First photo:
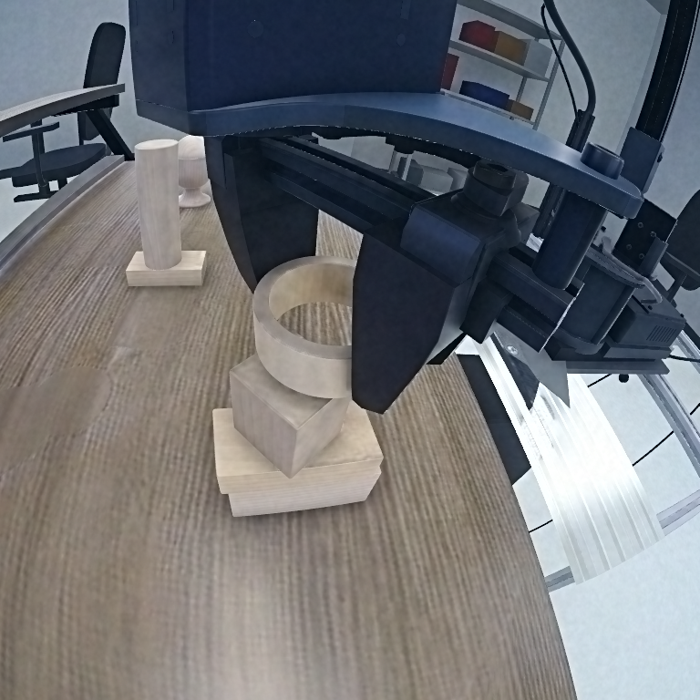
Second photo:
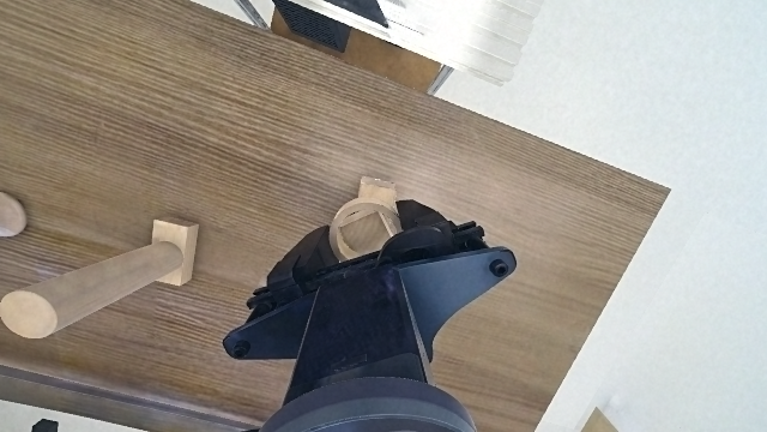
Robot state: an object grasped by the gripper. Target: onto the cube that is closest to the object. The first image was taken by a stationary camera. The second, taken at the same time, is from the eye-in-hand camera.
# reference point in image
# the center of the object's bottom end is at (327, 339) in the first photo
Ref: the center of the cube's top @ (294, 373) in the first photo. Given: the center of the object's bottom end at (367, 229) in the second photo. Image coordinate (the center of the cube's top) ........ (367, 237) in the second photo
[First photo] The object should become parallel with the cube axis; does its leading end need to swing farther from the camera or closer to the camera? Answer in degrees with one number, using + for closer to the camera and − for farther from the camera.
4

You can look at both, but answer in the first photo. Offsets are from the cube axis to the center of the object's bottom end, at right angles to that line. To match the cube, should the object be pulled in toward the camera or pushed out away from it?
Pulled in

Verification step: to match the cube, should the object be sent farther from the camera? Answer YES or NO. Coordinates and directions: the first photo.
NO

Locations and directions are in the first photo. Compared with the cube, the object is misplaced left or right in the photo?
Right

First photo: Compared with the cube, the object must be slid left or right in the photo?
Left

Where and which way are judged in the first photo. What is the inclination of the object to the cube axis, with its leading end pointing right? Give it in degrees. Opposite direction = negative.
3

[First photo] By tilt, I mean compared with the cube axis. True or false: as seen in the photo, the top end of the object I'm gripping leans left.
True

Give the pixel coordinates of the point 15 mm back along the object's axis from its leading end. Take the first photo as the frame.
(332, 298)

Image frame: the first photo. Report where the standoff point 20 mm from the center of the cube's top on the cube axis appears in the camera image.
(300, 321)

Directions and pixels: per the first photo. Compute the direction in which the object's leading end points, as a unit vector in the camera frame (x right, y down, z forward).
[-0.13, 0.68, 0.72]

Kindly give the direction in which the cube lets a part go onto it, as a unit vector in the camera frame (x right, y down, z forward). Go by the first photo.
[-0.19, 0.72, 0.67]

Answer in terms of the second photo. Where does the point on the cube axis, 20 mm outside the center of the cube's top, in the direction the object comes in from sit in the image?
(366, 247)

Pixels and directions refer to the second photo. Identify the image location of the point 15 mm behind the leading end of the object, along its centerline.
(367, 238)

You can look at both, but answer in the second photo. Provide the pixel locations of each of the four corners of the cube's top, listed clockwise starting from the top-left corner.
(337, 228), (378, 209), (396, 247), (356, 265)

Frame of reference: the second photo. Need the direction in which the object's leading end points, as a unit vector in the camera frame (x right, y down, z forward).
[-0.06, -0.28, 0.96]

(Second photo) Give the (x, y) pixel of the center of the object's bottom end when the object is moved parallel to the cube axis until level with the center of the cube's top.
(368, 225)

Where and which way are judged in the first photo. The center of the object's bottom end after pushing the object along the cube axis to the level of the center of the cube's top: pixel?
(321, 368)

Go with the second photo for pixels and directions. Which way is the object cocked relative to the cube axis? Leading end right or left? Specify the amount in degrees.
left, 2 degrees

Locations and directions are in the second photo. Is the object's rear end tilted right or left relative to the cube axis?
right

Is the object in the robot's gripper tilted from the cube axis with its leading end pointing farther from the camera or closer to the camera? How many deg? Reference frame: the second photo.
closer, 4 degrees

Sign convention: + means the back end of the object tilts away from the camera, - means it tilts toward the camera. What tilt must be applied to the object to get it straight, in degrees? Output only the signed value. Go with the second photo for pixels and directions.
-4
